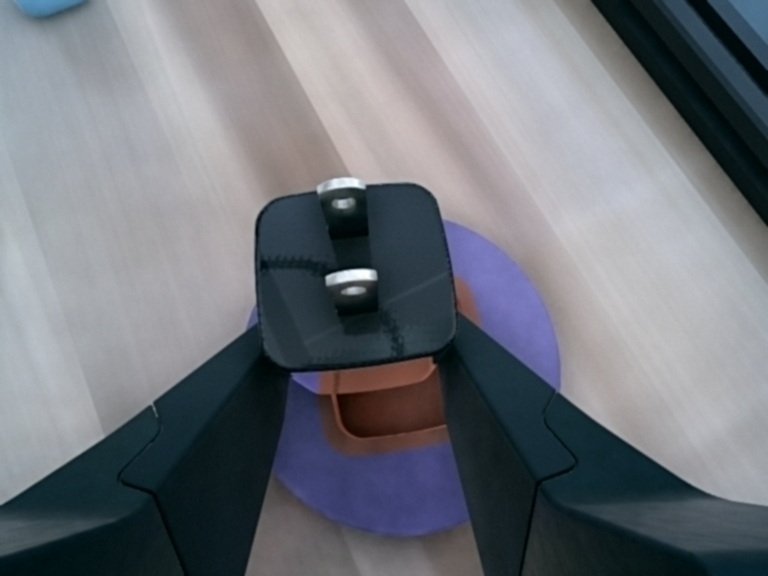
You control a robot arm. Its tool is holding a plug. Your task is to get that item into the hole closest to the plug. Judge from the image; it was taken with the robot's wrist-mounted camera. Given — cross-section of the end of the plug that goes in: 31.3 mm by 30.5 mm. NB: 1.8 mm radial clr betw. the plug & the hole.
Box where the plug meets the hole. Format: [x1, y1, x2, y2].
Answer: [190, 150, 610, 570]
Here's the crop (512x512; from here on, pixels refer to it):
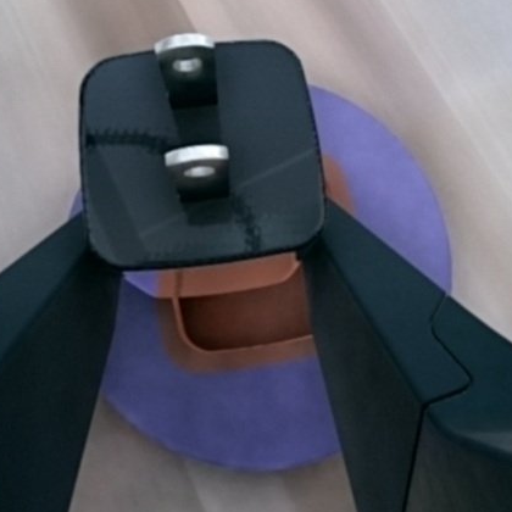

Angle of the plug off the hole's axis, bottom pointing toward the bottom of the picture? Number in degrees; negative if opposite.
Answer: 1.4

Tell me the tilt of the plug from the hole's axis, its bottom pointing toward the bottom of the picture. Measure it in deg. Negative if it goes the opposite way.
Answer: 1.4

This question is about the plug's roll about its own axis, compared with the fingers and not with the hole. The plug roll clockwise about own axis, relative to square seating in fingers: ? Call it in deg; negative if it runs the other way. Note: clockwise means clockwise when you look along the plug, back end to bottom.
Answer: -5.1

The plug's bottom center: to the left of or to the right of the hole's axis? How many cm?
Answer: Left, 0.87 cm

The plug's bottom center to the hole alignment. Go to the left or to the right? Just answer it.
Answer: Right

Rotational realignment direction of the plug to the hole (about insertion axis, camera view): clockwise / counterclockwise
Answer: counterclockwise

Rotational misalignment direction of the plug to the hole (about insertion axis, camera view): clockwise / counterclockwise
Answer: clockwise

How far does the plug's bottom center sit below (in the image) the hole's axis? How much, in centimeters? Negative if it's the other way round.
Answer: -0.74

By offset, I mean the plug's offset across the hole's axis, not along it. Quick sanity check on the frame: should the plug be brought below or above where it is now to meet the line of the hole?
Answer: Below
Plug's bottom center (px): [211, 212]
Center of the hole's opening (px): [256, 255]
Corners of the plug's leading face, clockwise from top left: [124, 147], [281, 129], [304, 283], [134, 304]
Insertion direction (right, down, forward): [0.00, 0.27, 0.96]
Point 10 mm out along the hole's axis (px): [258, 248]
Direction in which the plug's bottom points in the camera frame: [0.00, 0.29, 0.96]

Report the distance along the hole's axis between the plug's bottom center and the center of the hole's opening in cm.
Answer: Hard to tell from nearly end-on: probably 0.00 to 1.10 cm. A side view would help.
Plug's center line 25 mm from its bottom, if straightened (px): [205, 179]
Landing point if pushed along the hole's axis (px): [212, 217]
